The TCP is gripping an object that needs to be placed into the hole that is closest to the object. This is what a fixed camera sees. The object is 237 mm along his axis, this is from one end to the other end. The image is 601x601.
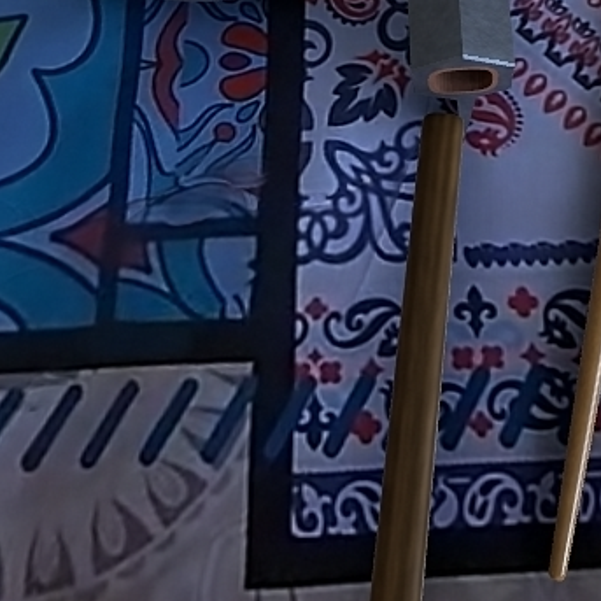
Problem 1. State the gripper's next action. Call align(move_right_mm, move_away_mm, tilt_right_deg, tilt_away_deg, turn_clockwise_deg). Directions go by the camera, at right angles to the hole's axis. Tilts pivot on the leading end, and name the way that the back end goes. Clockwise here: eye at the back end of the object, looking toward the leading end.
align(3.6, -8.4, 8, 4, 0)
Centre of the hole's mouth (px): (463, 80)
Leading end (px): (443, 119)
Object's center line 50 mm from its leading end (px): (412, 435)
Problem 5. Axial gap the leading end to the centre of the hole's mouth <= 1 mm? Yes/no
No
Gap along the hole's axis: 0.0034 m
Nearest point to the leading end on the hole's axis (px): (464, 100)
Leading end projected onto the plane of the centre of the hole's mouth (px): (442, 100)
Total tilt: 9°
